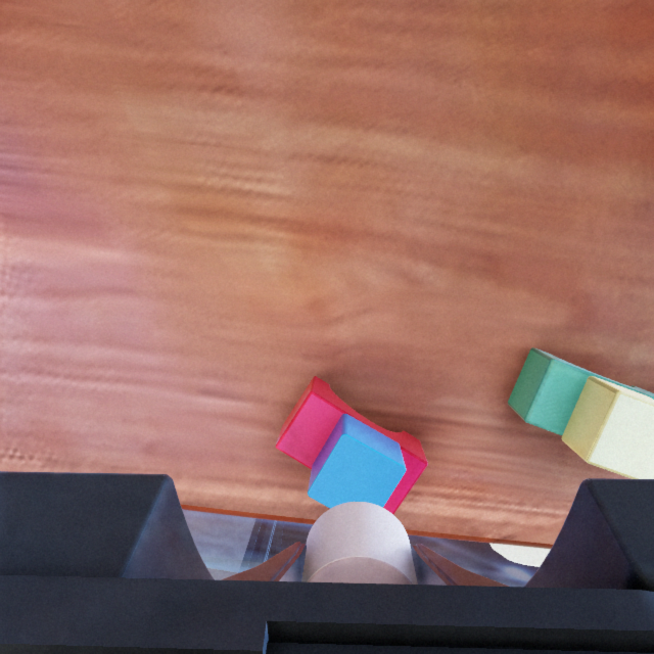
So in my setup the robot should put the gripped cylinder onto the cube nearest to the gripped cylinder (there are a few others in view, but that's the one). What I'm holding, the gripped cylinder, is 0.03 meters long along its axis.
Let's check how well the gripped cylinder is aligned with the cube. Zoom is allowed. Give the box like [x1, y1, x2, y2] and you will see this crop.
[160, 290, 510, 640]
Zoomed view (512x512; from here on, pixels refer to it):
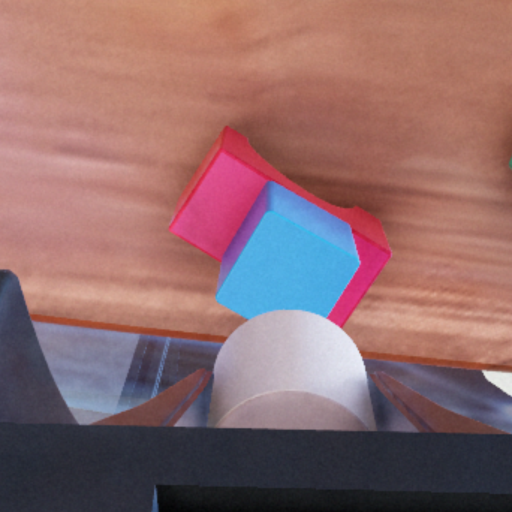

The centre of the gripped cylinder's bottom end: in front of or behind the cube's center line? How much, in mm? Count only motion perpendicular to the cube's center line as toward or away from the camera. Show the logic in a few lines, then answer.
Leading end at (289, 381), cube at (287, 281)
Gap along the axis ≈ 69.7 mm
Pushed straight on, it lands at (284, 248)
Its miss has a component of 32.9 px toward the viewer
Scale that way ≈ 3.61 px/mm
Offset = 32.9 / 3.61 = 9.1 mm
Final answer: 9.1 mm in front

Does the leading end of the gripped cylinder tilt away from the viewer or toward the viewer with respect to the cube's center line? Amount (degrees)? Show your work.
If it were straight, the gripped cylinder would be seen about 28° from end-on
It's seen about 28° from end-on
Its back end leans 28 - 28 = 0°
Final answer: 0°

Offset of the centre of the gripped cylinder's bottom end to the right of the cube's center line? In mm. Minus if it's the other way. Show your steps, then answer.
Leading end at (289, 381), cube at (287, 281)
Gap along the axis ≈ 69.7 mm
Pushed straight on, it lands at (284, 248)
Its miss has a component of 1.2 px to the left
Scale that way ≈ 3.78 px/mm
Offset = 1.2 / 3.78 = 0.3 mm
Final answer: -0.3

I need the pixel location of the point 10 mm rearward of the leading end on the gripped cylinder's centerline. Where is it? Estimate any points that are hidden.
(290, 409)

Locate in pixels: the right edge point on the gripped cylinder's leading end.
(366, 380)

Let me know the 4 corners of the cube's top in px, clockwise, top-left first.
(267, 207), (362, 261), (305, 352), (212, 300)

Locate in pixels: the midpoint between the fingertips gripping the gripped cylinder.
(283, 390)

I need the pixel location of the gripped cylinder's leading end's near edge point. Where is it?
(286, 308)

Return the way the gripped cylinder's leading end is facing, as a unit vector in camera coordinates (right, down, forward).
[0.04, -0.13, 0.99]

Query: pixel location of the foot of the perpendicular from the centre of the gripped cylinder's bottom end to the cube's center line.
(292, 427)
